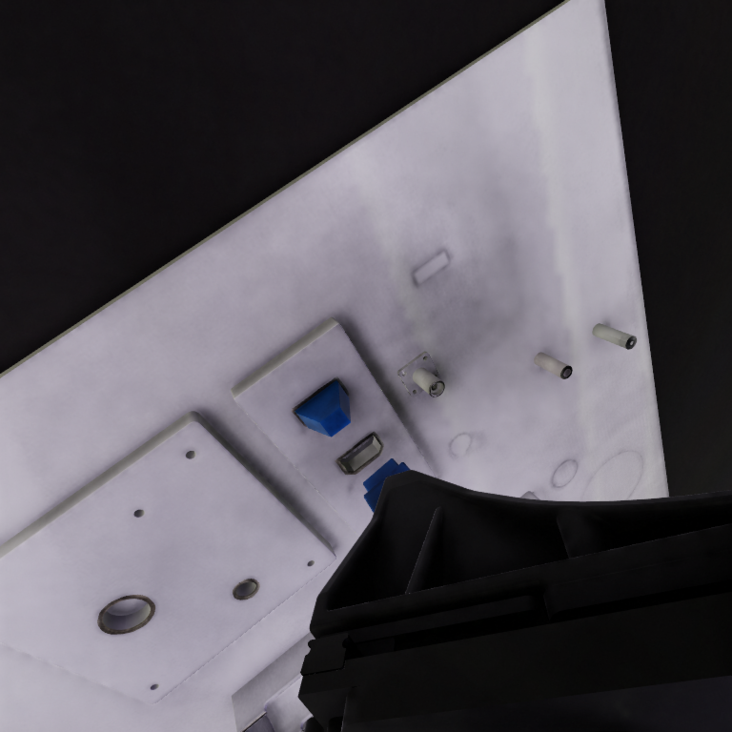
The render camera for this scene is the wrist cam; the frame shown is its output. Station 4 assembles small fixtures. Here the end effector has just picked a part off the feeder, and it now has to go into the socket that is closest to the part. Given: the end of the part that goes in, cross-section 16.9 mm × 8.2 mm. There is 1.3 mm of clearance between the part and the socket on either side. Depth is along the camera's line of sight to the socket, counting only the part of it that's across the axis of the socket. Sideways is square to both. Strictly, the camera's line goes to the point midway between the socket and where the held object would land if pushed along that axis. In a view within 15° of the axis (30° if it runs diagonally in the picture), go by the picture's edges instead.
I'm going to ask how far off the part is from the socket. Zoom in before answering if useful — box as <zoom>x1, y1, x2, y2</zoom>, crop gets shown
<zoom>310, 410, 420, 520</zoom>
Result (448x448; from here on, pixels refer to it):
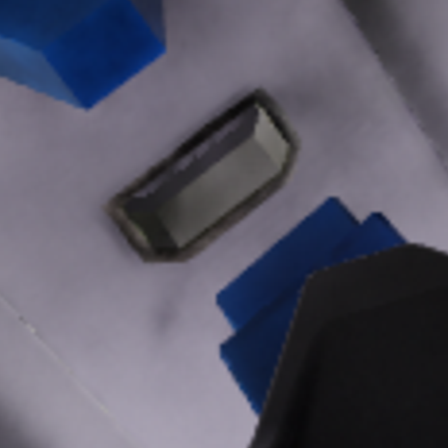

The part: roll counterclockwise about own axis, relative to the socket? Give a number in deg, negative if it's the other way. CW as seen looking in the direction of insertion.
4

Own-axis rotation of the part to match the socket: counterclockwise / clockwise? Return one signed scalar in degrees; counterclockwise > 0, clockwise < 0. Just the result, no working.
-4

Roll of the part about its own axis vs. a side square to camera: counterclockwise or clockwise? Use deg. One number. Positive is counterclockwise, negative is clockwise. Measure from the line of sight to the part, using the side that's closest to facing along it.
4

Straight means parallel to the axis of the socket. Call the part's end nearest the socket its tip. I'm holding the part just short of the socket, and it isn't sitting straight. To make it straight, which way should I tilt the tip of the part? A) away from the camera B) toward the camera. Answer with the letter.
B
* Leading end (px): [294, 269]
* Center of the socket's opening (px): [211, 183]
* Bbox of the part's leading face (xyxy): [219, 196, 365, 334]
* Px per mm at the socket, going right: 8.8
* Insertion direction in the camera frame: [-0.41, -0.39, 0.83]
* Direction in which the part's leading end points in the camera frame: [-0.30, -0.22, 0.93]
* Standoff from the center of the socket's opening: 17.7 mm
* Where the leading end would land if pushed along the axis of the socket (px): [226, 178]
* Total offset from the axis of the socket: 2.0 mm
